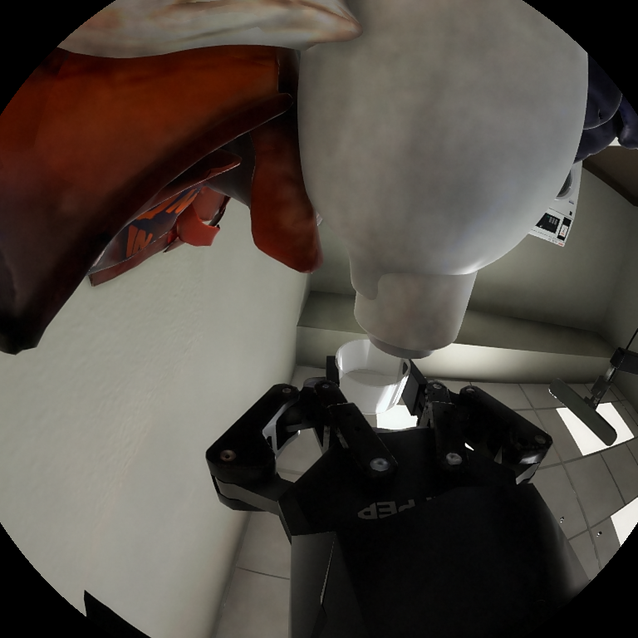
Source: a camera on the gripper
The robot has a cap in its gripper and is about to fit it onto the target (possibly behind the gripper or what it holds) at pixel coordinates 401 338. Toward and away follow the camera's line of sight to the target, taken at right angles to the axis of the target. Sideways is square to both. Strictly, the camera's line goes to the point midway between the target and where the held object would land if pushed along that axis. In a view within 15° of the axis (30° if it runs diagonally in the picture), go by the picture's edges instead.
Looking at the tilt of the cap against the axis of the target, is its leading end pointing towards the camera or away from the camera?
Towards
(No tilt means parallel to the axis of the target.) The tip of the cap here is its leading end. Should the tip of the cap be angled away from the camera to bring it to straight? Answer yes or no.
yes
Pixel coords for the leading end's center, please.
[373, 360]
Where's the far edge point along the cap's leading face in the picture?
[379, 339]
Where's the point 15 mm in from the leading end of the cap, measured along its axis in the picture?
[369, 378]
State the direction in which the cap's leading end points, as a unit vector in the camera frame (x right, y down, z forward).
[0.03, -0.86, -0.51]
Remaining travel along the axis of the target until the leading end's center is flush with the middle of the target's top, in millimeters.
18.3 mm
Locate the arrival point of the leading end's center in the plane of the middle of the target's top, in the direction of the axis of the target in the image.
[379, 334]
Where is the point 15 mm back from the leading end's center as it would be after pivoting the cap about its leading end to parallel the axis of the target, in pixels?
[369, 378]
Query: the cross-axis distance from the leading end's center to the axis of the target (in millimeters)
13.3
